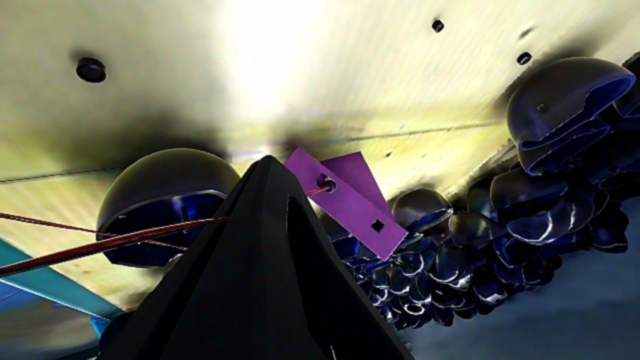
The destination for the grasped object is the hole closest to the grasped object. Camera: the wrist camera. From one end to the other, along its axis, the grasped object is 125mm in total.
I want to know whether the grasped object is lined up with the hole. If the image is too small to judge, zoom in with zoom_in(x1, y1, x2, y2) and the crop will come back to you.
zoom_in(270, 140, 370, 240)
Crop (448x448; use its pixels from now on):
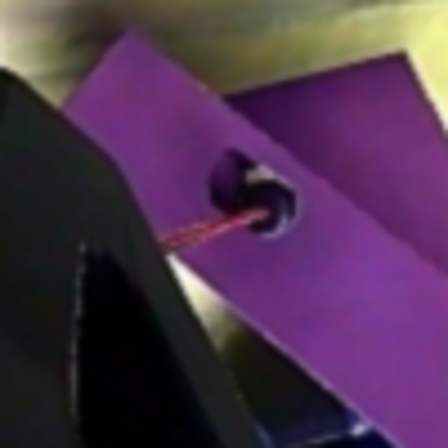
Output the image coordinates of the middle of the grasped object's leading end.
(274, 202)
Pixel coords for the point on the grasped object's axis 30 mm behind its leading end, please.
(186, 226)
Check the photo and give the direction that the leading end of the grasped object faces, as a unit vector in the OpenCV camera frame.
[0.28, -0.05, 0.96]
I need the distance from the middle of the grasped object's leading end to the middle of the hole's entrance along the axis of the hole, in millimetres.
3.7 mm
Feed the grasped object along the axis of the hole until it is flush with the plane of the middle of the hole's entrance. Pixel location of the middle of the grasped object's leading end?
(279, 207)
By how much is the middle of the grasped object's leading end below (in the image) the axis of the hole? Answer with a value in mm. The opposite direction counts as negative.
+2.8
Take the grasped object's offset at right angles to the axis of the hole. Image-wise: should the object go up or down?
Up
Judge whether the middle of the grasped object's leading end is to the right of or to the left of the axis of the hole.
right
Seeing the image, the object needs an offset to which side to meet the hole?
The left
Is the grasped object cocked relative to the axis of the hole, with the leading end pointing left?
no
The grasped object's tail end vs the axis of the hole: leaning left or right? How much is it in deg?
left, 5°
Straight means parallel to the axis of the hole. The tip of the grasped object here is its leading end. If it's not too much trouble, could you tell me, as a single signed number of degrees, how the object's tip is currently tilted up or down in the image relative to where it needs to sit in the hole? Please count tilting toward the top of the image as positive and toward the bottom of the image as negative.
+14°
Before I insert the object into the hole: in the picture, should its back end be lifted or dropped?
Lifted
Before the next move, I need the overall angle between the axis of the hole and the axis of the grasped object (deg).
15°
